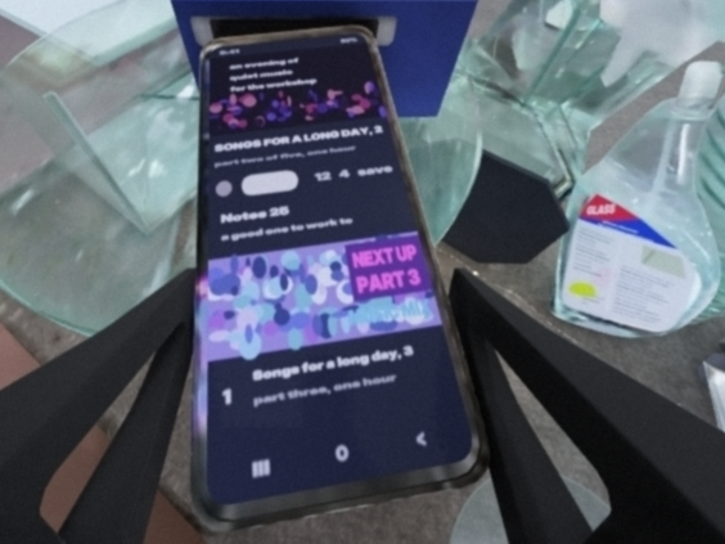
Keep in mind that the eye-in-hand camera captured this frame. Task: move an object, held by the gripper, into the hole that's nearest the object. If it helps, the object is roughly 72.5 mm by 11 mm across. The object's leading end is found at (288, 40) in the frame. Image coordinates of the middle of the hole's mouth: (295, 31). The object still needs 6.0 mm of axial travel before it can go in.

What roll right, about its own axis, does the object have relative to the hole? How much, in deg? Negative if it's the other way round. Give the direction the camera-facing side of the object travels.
-2
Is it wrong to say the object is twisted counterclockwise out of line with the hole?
No
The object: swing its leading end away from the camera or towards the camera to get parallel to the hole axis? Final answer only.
Away
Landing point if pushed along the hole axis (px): (288, 32)
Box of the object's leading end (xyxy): [211, 23, 362, 55]
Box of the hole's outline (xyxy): [208, 18, 379, 44]
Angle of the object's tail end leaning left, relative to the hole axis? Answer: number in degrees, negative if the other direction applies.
-6
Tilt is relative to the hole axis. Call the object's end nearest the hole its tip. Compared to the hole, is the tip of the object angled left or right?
Left.
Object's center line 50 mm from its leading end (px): (300, 136)
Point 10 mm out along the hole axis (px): (295, 44)
